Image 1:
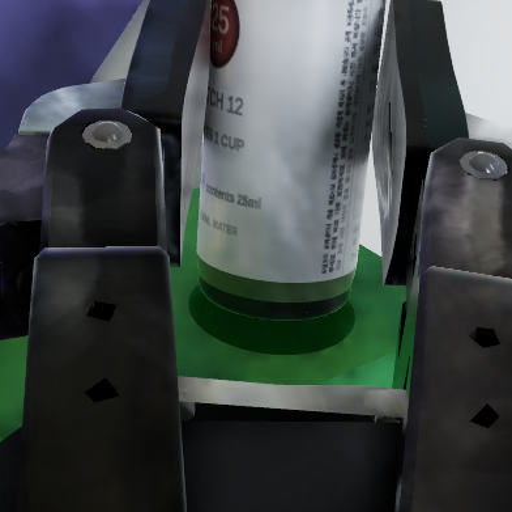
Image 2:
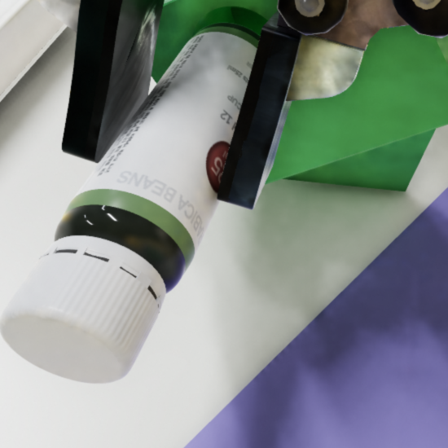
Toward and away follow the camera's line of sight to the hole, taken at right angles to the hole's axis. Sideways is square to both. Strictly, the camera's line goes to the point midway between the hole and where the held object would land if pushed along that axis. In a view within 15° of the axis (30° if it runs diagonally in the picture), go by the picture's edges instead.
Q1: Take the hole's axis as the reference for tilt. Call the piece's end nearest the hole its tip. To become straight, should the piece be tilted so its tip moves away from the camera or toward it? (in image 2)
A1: It should be tilted so its tip moves away from the camera.

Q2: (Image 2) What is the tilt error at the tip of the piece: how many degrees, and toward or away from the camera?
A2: 8° toward the camera

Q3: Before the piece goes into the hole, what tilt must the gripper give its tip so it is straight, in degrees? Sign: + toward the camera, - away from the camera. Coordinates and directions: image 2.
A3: -8°
